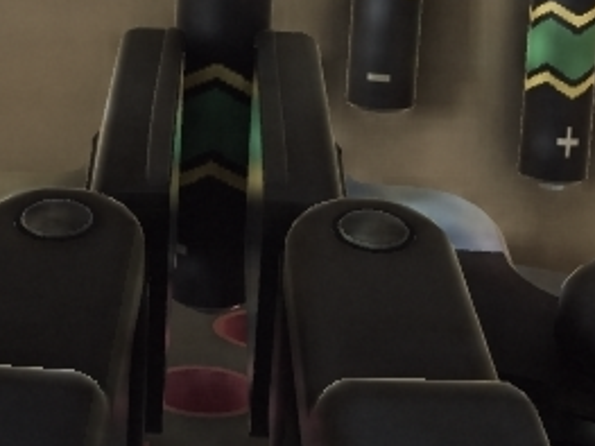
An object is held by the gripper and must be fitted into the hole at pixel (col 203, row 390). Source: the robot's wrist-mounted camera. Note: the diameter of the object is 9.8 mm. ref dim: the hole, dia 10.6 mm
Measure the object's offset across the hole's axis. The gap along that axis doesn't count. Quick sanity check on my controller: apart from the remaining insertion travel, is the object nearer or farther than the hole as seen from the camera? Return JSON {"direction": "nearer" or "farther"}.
{"direction": "farther"}
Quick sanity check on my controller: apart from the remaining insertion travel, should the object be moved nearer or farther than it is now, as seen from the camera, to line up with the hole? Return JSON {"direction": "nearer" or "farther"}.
{"direction": "nearer"}
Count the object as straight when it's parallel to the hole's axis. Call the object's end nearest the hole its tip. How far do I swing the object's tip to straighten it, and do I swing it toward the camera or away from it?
4°, toward the camera
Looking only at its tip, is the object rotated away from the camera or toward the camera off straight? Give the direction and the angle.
Away from the camera, 4°
